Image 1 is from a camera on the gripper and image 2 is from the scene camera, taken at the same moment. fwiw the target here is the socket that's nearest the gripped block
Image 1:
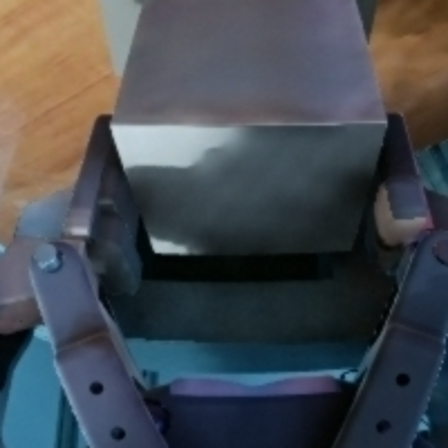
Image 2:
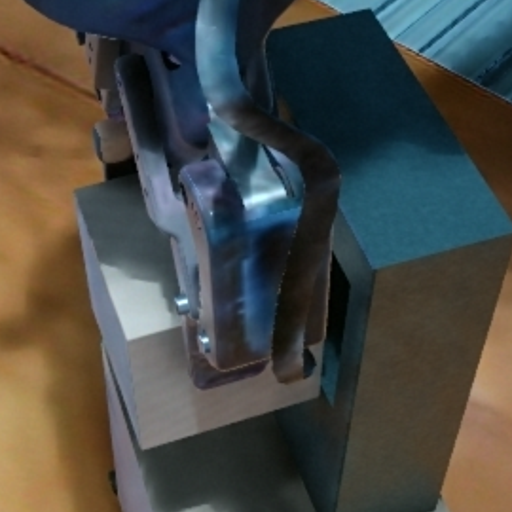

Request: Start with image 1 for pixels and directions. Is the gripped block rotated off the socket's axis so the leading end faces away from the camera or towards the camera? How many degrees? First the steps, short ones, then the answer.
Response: If it were straight, the gripped block would be seen about 34° from end-on
It's seen about 35° from end-on
Its tail end leans 35 - 34 = 1° away from the camera, so its leading end points towards the camera
Answer: towards, 1 deg
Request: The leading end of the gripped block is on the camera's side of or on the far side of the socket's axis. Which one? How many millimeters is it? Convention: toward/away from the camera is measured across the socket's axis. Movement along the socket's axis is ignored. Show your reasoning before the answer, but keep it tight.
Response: Image 1: leading end at (252, 175), socket at (229, 194)
Image 2: leading end at (288, 270), socket at (302, 273)
Let g be the gap along the axis, d the offset away from image 1's camera, and s the offset to the right in image 1
s ≈ 7.6 mm
In image 1 it looks 5.7 mm out along the axis: 0.53 g + 0.85 d - 0.04 s = 5.7
In image 2 it looks 3.9 mm out along the axis: 0.96 g + 0.21 d + 0.17 s = 3.9
Solving: g = 1.4 mm, d = 6.2 mm
Answer: far side, 6.2 mm
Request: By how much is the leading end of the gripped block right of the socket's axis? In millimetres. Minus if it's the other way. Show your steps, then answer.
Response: Leading end at (252, 175), socket at (229, 194)
Gap along the axis ≈ 1.3 mm
Pushed straight in, it lands at (252, 177)
Its miss has a component of 23.4 px right
Scale that way ≈ 3.07 px/mm
Offset = 23.4 / 3.07 = 7.6 mm
Answer: 7.6
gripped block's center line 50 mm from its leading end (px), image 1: (249, 62)
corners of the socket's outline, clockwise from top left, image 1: (148, 122), (316, 121), (333, 278), (125, 278)
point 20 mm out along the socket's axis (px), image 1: (226, 159)
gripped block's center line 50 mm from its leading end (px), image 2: (134, 314)
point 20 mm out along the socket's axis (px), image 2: (240, 289)
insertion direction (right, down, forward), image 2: [0.95, -0.24, 0.21]
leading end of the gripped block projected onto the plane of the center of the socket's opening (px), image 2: (292, 269)
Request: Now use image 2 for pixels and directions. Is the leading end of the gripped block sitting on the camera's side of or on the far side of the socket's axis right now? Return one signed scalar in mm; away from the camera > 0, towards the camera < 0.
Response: 9.7
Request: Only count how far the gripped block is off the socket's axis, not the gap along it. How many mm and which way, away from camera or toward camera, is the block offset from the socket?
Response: 9.7 mm away from the camera.
